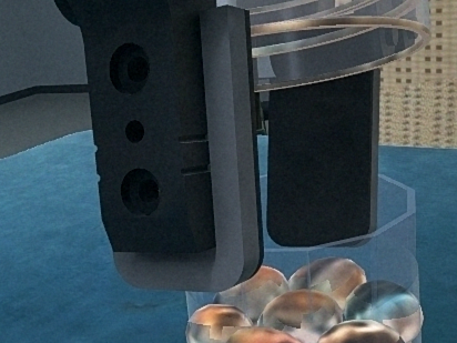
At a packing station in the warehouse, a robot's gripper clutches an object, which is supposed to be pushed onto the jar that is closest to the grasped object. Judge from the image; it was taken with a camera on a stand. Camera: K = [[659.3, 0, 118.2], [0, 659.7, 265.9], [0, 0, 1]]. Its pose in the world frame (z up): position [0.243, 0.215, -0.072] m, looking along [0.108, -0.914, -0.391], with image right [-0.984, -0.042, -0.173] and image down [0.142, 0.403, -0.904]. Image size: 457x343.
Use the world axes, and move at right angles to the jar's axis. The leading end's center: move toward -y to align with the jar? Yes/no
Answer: Yes
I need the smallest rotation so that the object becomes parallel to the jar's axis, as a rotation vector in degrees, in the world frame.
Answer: [-18, 3, 0]
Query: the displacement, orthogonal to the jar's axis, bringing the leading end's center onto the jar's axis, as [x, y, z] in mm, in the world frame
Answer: [-5.1, -10.4, 0.0]
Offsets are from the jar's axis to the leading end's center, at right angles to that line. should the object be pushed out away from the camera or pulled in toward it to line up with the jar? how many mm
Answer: pushed out away from the camera, 11.0 mm
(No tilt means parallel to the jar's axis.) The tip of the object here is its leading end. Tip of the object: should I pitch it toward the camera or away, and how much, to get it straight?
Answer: Away, 18°
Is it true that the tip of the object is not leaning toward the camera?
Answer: No
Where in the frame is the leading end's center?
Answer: (261, 69)
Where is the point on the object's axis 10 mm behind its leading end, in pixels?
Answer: (257, 11)
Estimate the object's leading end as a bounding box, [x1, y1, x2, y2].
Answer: [108, 25, 431, 97]
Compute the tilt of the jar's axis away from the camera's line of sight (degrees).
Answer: 70°
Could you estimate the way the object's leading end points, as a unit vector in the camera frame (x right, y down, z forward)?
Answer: [0.09, 0.99, 0.09]
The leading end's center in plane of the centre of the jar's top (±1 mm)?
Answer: No
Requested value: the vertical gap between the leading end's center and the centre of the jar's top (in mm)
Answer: 30.0 mm
